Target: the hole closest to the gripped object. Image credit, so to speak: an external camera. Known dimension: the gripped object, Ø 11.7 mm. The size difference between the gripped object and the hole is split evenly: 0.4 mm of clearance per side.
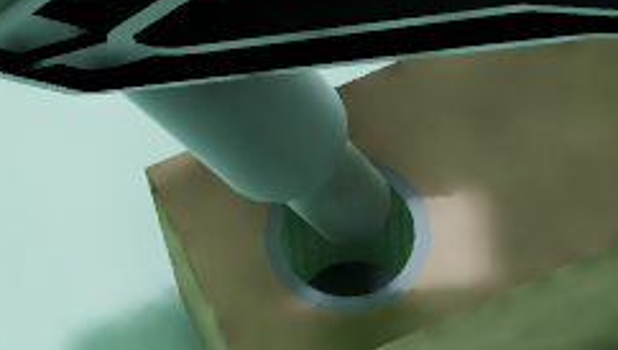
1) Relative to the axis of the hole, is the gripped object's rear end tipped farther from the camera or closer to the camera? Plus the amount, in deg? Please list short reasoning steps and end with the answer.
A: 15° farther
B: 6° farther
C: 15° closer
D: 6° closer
Lower end at (352, 205)
20 mm back along its center line: (290, 145)
If it were straight, that would be at (345, 116)
The difference has a component of 21.9 px closer to the camera
At about 10.92 px/mm, that's 21.9 / 10.92 = 2.0 mm
Its rear end leans asin(2.0 / 20) = 6° that way, so its lower end points farther from the camera
Answer: D
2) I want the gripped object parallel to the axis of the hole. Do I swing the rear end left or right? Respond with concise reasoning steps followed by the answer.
Lower end at (352, 205)
20 mm back along its center line: (290, 145)
If it were straight, that would be at (345, 116)
The difference has a component of 57.3 px left
At about 11.9 px/mm, that's 57.3 / 11.9 = 4.8 mm
Its rear end leans asin(4.8 / 20) = 14° that way, so its lower end points right
Answer: right
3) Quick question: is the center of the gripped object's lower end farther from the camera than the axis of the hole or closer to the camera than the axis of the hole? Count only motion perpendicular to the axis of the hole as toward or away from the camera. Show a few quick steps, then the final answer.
Lower end at (352, 205), hole at (347, 233)
Gap along the axis ≈ 3.3 mm
Pushed straight in, it lands at (353, 218)
Its miss has a component of 14.6 px farther from the camera
Scale that way ≈ 9.97 px/mm
Offset = 14.6 / 9.97 = 1.5 mm
Answer: farther
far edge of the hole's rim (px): (343, 171)
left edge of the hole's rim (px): (280, 238)
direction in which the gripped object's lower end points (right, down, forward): [0.21, 0.18, 0.96]
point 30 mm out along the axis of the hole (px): (337, 99)
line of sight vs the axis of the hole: 21°
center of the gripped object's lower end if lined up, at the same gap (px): (346, 221)
